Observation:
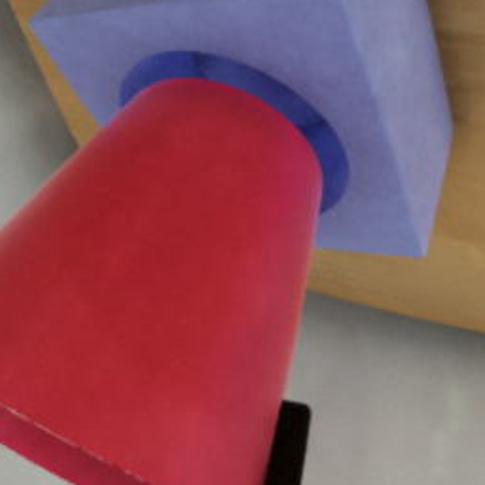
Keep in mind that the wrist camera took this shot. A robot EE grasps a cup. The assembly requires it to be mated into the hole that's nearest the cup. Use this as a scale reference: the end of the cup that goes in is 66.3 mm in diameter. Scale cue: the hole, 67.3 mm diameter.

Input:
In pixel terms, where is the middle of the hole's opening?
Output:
(228, 146)
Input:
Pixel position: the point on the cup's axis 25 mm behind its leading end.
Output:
(180, 235)
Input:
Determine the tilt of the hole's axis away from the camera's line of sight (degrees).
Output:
57
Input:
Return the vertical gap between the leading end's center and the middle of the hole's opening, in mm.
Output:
6.3
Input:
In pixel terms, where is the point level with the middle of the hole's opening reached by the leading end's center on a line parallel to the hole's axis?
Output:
(228, 145)
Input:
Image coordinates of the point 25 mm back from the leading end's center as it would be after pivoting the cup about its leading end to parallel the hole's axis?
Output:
(177, 240)
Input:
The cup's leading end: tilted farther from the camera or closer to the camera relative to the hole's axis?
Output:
Farther
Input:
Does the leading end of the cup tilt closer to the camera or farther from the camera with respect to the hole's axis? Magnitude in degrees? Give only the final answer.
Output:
7 deg farther
